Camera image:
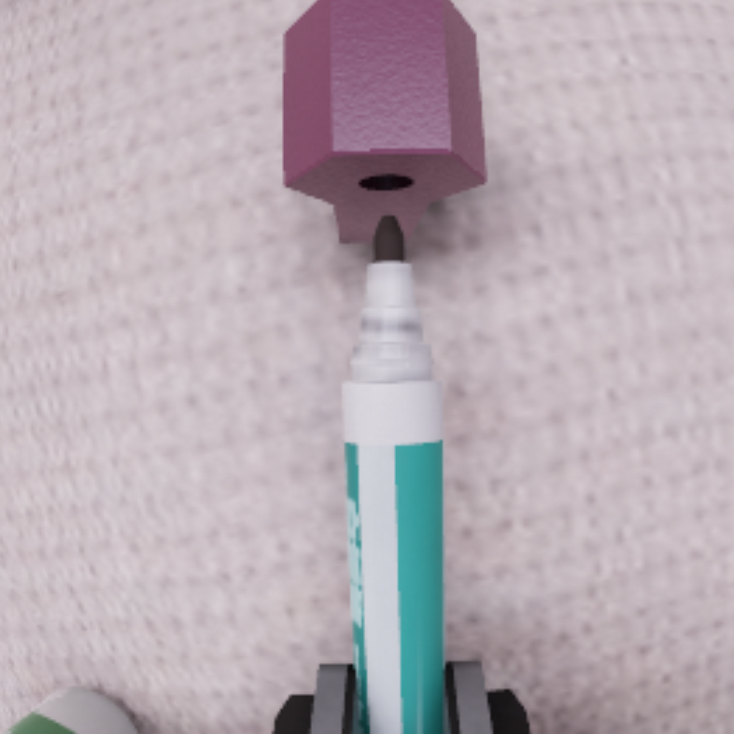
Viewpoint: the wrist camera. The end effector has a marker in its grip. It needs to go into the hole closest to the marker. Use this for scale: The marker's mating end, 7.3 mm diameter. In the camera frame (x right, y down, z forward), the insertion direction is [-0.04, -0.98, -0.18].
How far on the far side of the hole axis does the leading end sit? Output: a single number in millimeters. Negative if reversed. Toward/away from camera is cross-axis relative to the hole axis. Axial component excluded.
+2.5
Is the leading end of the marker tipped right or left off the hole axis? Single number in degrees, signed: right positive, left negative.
+0.6
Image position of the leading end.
[388, 215]
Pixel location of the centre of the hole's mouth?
[386, 182]
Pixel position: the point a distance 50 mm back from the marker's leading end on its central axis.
[396, 526]
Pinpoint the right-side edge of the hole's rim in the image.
[414, 182]
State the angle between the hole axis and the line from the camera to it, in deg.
72.8°
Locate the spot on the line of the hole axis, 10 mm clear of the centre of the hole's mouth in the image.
[388, 243]
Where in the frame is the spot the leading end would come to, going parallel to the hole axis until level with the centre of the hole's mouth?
[387, 187]
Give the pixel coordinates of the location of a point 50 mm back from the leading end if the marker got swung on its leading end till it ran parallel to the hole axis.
[399, 525]
